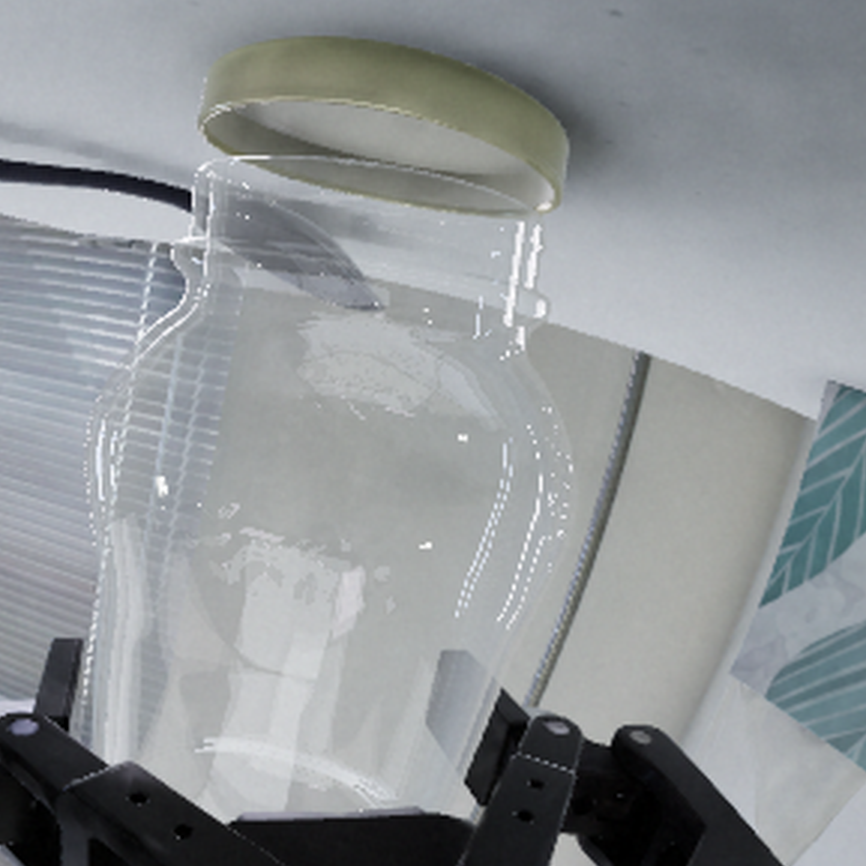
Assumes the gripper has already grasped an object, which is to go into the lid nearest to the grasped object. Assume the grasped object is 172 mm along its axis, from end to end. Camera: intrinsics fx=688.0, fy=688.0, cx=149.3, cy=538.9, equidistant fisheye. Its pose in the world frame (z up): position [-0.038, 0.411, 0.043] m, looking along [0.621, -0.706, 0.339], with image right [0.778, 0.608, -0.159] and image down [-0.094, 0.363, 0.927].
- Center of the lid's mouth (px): [379, 165]
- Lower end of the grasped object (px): [371, 189]
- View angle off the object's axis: 82°
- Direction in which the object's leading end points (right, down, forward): [0.07, -0.92, -0.39]
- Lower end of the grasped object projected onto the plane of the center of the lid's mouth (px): [376, 154]
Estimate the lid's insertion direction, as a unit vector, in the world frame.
[0.00, 0.00, -1.00]
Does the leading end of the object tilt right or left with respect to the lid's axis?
Left
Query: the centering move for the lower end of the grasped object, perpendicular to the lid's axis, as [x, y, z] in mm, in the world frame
[6.5, -3.8, 0.0]
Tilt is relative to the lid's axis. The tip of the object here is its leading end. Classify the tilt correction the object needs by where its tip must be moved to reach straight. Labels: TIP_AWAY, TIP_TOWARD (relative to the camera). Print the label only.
TIP_AWAY
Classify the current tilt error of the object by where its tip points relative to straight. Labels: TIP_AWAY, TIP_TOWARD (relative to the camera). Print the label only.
TIP_TOWARD
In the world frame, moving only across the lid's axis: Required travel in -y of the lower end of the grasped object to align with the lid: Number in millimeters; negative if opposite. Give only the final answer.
3.8
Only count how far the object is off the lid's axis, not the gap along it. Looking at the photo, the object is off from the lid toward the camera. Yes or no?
Yes
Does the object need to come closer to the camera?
No.
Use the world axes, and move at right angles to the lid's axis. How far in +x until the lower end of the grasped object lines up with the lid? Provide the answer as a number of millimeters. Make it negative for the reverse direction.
6.5
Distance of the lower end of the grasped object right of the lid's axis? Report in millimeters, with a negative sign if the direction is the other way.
-0.7
